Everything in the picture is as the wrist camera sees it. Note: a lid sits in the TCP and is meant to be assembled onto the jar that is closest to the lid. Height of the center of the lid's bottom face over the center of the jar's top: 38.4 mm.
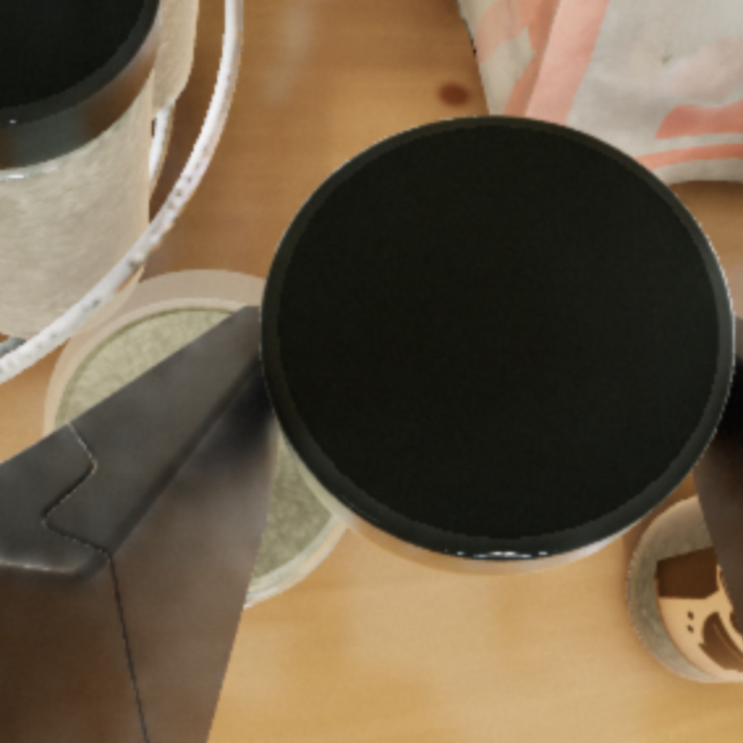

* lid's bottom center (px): (490,359)
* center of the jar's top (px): (205,445)
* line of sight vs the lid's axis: 20°
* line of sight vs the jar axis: 12°
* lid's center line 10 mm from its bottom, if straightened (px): (524,329)
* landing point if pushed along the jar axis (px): (400,437)
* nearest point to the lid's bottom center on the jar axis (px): (230,369)
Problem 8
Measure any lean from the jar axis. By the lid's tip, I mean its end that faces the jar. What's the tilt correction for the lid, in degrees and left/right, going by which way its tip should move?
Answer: 13° left
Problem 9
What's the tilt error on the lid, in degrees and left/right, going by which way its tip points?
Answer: 13° right
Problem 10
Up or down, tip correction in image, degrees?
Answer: Up 3°
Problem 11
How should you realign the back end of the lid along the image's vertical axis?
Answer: Tilt it down
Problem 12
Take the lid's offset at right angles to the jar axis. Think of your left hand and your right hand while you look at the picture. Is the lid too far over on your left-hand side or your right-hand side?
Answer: It's too far over on the right-hand side.
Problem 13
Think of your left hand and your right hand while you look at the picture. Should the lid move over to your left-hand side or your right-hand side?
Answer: It should move over to the left-hand side.
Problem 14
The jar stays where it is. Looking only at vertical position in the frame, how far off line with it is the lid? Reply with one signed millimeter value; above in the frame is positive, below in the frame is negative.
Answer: +2 mm
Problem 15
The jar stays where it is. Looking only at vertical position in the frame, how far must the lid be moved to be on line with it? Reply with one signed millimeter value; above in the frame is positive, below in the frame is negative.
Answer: -2 mm
